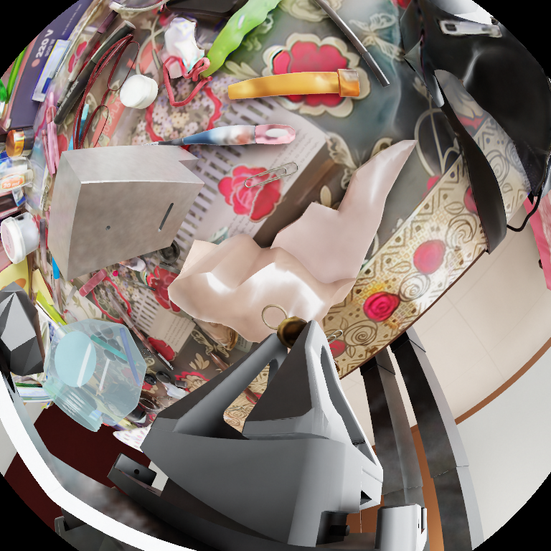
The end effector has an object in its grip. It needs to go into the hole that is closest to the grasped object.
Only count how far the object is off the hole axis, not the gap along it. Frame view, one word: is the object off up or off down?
up
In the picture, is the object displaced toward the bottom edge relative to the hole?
No
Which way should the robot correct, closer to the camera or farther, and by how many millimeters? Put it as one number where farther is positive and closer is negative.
-1.8 mm
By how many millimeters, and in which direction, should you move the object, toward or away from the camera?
1.8 mm toward the camera
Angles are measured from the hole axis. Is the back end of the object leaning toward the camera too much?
Yes
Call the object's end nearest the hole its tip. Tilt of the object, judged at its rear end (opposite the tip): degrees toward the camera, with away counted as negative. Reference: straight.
3°
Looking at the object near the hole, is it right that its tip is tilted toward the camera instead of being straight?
No
